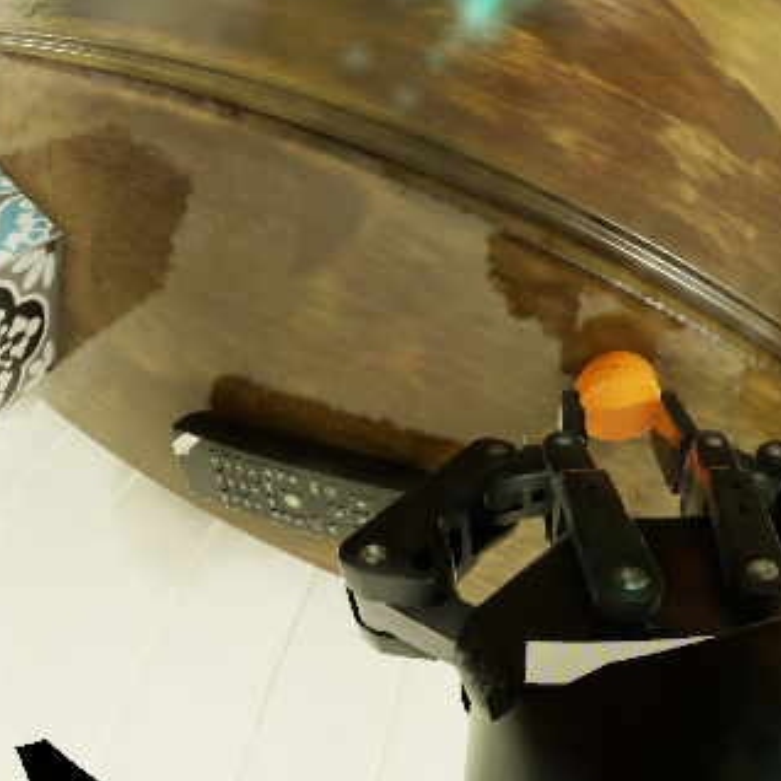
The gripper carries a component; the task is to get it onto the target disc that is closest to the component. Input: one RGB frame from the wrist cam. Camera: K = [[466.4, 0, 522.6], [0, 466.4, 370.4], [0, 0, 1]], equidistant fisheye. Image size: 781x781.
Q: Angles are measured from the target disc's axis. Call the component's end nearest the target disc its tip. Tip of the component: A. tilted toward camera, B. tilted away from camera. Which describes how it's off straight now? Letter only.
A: A
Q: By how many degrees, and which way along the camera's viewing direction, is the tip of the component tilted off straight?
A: 8° toward the camera
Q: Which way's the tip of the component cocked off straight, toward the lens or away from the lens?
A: Toward
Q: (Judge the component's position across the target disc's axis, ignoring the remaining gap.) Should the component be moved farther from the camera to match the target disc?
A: Yes
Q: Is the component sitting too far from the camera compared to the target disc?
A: No
